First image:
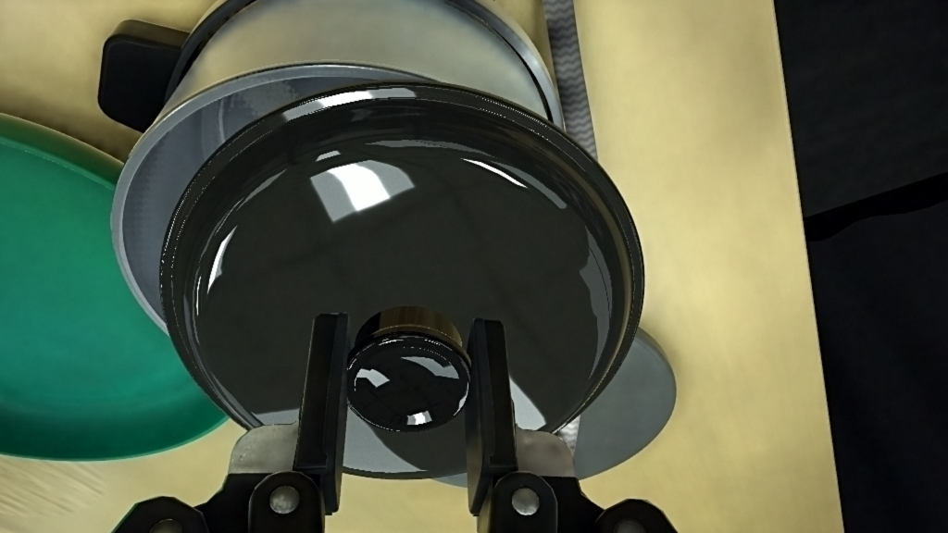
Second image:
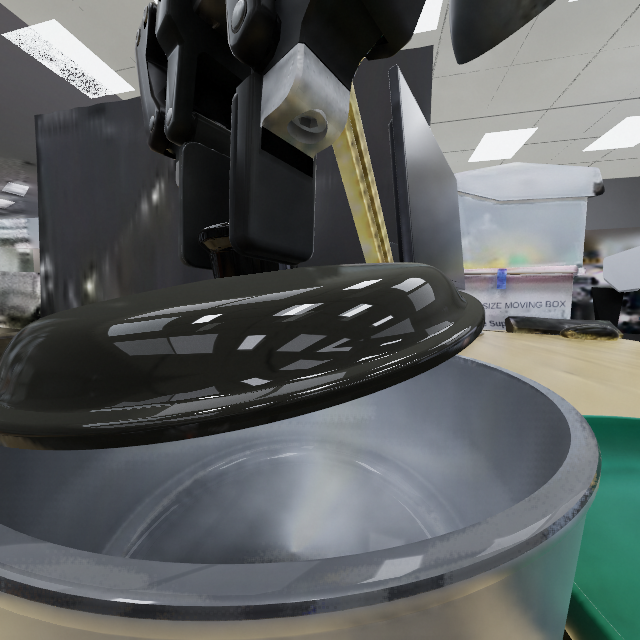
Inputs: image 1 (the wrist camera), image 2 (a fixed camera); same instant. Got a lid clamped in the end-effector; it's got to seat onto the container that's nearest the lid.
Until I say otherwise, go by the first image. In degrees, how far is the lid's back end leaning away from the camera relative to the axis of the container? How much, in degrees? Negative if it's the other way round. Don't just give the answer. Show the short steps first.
Leading end at [409, 311]
20 mm back along its center line: [408, 363]
If it were straight, that would be at [407, 374]
The difference has a component of 10.5 px nearer to the camera
At about 2.6 px/mm, that's 10.5 / 2.6 = 4.0 mm
Its back end leans asin(4.0 / 20) = 12° that way, so its leading end points further from the camera
Answer: -12
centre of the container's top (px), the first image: [356, 275]
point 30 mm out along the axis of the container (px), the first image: [346, 364]
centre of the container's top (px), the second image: [295, 364]
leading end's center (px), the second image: [265, 318]
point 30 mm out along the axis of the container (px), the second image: [296, 261]
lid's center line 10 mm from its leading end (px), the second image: [260, 288]
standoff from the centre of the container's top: 12.6 mm
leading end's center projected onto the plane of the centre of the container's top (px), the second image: [265, 357]
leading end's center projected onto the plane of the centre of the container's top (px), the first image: [410, 277]
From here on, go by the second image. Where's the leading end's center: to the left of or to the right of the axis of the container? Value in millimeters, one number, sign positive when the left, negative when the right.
9.2
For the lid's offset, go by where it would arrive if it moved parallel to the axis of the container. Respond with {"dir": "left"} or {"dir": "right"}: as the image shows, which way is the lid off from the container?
{"dir": "left"}
